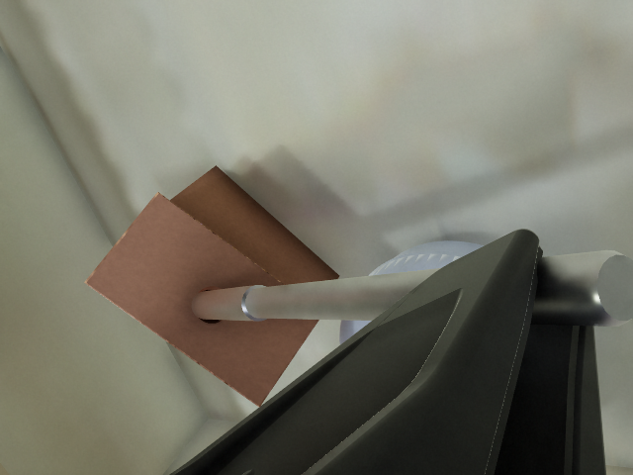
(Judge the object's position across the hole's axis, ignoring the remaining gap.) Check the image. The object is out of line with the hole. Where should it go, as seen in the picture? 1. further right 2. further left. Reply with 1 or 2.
1
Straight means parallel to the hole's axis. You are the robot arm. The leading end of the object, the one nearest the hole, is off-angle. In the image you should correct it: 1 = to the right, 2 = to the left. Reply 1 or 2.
1
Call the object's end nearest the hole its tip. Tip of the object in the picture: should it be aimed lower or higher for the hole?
lower
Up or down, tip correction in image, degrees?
Down 3°
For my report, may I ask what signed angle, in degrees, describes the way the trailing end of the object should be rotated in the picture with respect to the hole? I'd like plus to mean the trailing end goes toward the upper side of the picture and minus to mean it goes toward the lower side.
+3°
